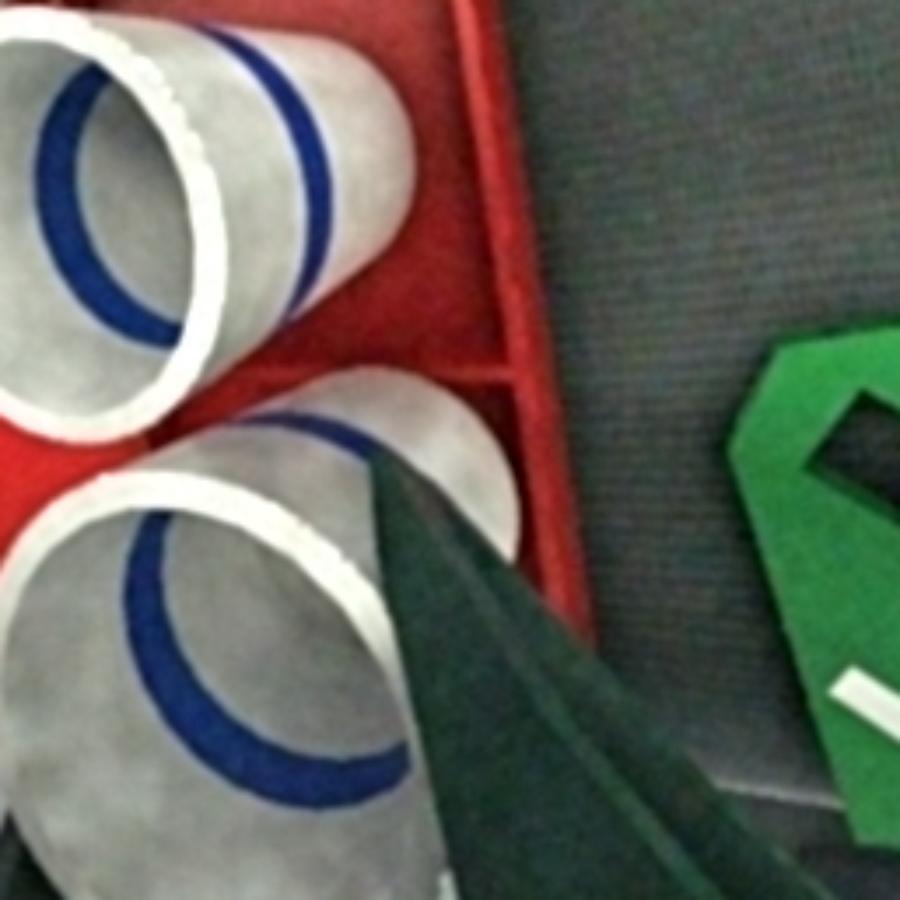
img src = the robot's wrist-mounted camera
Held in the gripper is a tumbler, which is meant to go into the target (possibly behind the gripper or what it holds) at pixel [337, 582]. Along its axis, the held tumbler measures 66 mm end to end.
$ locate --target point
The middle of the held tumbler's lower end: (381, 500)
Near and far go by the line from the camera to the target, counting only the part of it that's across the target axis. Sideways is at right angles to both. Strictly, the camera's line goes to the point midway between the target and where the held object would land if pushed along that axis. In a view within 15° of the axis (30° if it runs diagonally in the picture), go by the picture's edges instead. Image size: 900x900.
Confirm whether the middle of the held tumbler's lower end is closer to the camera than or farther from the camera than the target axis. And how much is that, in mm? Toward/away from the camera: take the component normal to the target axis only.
23.9 mm closer
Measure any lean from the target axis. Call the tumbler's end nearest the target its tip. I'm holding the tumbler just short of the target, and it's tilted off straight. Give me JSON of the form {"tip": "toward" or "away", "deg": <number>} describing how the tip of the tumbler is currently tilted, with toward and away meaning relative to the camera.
{"tip": "away", "deg": 10}
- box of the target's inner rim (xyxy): [135, 381, 581, 825]
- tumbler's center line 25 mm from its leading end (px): (330, 562)
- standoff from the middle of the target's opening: 5.5 mm
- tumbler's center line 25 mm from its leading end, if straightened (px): (312, 581)
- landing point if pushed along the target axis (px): (394, 485)
